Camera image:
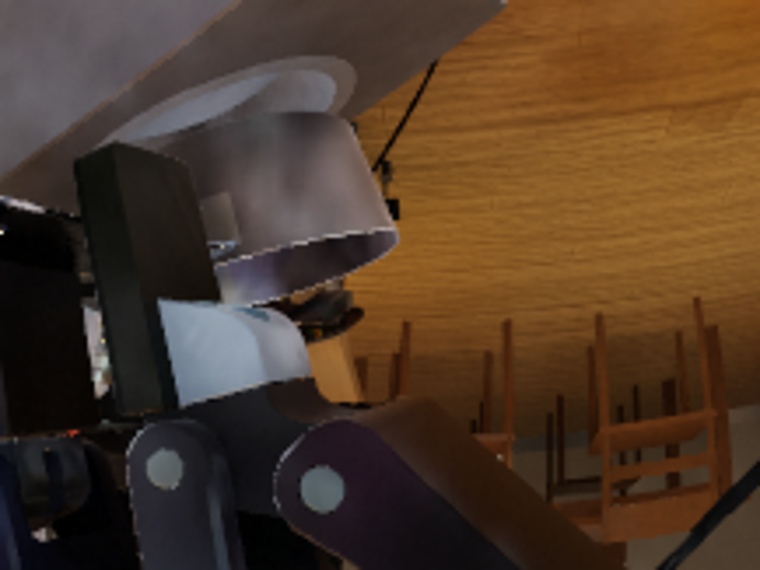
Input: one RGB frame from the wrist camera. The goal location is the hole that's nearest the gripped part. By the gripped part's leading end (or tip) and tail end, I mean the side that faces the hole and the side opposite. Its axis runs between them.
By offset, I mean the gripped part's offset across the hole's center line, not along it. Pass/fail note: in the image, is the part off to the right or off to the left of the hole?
Off to the right
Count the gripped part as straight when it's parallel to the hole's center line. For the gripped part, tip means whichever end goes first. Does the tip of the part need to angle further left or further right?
Further left
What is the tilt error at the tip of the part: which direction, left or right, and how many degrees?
Right, 9°
